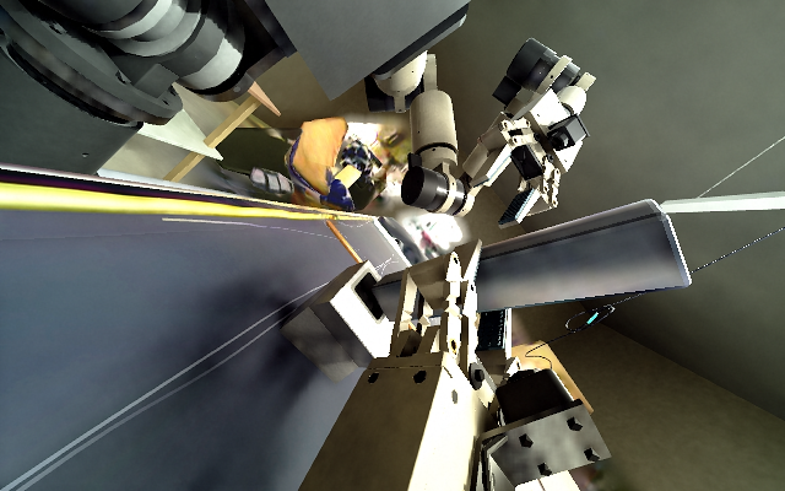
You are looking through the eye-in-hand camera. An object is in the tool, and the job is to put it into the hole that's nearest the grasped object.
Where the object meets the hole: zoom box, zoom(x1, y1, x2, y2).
zoom(320, 150, 590, 420)
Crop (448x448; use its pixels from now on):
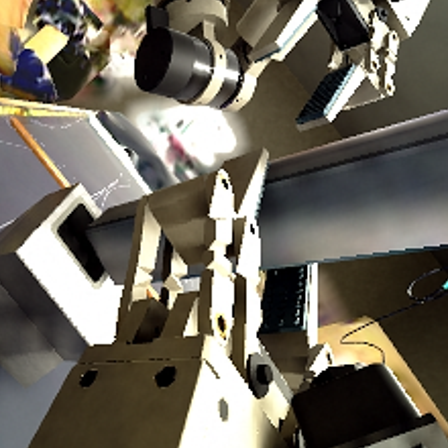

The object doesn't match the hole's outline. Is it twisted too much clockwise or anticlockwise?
clockwise

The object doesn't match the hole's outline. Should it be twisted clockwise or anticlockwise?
anticlockwise

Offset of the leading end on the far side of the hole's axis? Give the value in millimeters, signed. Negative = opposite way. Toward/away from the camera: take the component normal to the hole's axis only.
+10.8

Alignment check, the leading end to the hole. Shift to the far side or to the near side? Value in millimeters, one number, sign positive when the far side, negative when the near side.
-10.8

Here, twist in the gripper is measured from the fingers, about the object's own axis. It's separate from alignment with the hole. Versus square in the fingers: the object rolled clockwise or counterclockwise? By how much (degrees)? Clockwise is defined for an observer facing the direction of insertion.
7° clockwise

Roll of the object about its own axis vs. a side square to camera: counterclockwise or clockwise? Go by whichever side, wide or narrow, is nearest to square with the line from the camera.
counterclockwise
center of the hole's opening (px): (88, 242)
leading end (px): (110, 247)
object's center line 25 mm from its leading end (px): (140, 240)
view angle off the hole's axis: 42°
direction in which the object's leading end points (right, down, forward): [-0.72, 0.28, 0.64]
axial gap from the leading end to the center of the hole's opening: 6.7 mm
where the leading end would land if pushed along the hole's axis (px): (102, 248)
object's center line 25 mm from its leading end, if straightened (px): (140, 240)
